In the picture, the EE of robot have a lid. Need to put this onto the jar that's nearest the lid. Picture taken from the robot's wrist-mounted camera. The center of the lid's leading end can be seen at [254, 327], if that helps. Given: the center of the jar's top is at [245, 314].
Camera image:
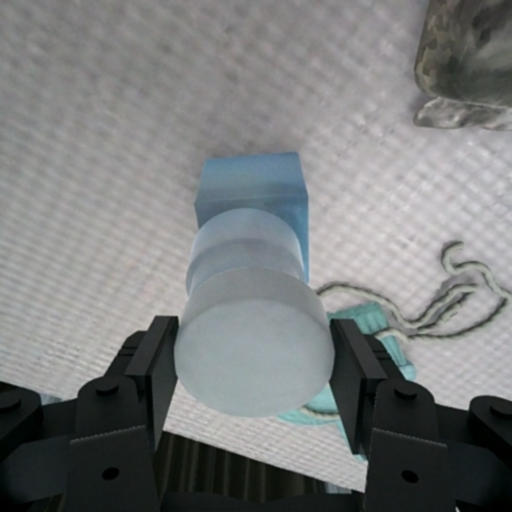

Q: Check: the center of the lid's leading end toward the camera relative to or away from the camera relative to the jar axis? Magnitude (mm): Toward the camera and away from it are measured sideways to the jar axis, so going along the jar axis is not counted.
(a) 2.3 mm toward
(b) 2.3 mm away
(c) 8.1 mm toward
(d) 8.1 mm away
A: c

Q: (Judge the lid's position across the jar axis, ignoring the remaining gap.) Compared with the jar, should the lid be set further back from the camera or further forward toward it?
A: Further back

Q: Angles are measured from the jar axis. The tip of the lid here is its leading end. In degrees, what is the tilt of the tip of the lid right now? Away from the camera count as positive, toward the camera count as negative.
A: +5°

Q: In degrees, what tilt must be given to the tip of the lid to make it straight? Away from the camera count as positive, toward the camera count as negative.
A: -5°

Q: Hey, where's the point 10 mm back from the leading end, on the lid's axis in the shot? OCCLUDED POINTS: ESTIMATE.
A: [254, 346]

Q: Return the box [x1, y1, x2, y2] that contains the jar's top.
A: [188, 269, 303, 353]

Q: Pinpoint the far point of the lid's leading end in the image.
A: [253, 378]

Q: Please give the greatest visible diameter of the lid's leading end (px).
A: 145

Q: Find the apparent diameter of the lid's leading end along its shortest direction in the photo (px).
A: 112

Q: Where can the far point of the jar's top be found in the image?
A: [246, 354]

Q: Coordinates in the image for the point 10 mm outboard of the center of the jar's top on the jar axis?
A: [245, 333]

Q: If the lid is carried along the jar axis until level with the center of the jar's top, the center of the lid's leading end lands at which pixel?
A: [253, 298]

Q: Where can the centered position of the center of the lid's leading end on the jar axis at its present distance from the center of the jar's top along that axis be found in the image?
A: [245, 343]

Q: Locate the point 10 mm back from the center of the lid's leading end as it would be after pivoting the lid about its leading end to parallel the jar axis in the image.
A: [254, 348]
